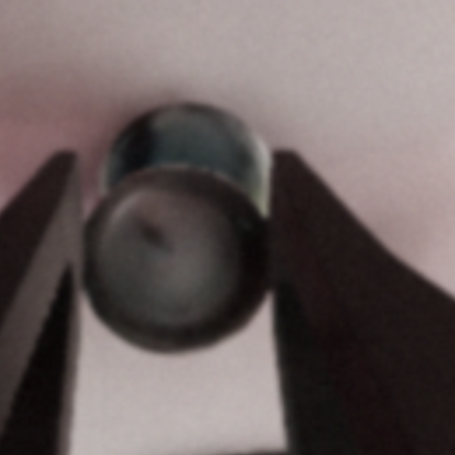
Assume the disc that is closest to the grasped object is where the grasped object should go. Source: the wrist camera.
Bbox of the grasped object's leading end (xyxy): [79, 171, 273, 355]
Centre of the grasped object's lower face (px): (176,261)
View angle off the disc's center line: 21°

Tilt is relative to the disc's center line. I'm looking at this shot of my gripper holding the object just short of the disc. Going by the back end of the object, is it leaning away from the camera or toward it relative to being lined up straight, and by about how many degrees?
Toward the camera, 38°

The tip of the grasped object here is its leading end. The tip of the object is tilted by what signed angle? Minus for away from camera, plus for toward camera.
-38°
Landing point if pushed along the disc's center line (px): (187,188)
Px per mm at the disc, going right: 5.9

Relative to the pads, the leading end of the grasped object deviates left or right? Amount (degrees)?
Unclear from this view: probably between 16° left and 21° right. I'd look again from closer, or from another side.
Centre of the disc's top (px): (187,190)
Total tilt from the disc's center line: 38°
